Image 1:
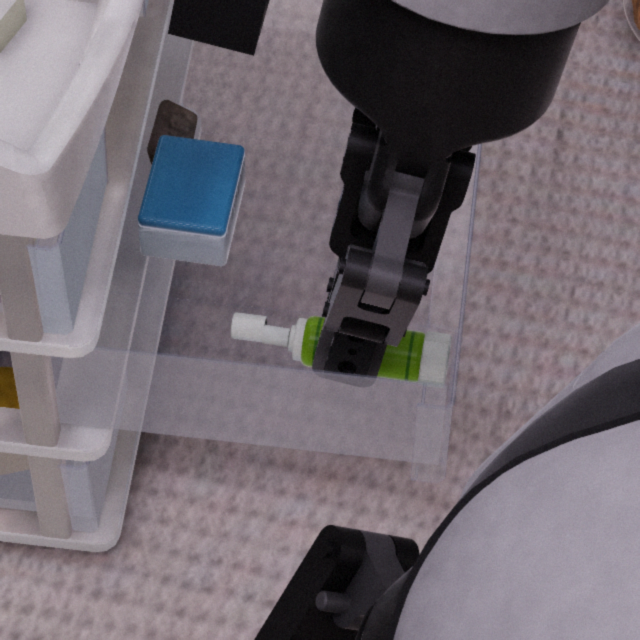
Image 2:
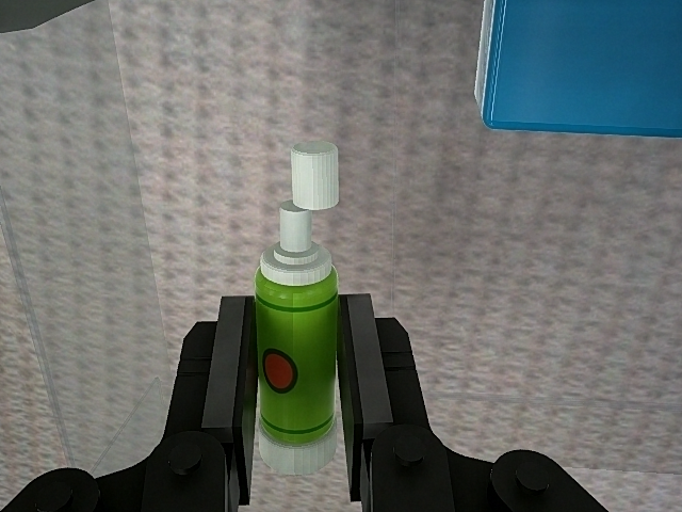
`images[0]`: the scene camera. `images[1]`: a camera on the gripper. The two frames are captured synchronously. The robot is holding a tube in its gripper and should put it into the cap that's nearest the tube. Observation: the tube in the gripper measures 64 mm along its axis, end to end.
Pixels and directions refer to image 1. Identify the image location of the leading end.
[263, 333]

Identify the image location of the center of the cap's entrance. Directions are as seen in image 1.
[264, 329]

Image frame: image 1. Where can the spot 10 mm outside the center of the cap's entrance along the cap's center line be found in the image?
[293, 332]

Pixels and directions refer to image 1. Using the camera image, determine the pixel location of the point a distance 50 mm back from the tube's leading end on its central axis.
[407, 355]

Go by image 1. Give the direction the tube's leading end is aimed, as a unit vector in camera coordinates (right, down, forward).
[-0.99, -0.15, 0.08]

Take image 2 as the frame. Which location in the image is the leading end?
[295, 205]

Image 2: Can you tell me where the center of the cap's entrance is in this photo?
[315, 200]

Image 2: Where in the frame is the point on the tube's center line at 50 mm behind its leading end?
[297, 403]

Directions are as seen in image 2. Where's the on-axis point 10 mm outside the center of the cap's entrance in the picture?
[316, 245]

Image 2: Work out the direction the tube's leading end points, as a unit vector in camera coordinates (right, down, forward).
[0.02, -0.89, -0.46]

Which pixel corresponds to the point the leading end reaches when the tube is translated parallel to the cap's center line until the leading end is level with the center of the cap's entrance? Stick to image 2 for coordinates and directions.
[295, 204]

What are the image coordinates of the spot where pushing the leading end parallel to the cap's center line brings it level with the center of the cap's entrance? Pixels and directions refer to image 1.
[263, 333]

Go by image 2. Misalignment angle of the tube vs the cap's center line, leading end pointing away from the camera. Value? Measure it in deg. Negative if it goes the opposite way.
-1

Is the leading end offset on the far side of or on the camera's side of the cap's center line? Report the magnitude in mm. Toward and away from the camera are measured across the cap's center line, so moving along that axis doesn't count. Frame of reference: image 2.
camera's side, 1.7 mm

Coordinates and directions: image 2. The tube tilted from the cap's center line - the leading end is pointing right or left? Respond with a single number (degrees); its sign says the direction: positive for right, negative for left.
2

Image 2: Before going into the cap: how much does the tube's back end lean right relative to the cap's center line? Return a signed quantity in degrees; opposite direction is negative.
-2

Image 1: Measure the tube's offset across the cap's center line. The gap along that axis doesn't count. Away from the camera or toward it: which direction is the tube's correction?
Away from the camera.

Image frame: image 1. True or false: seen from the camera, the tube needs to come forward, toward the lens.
False
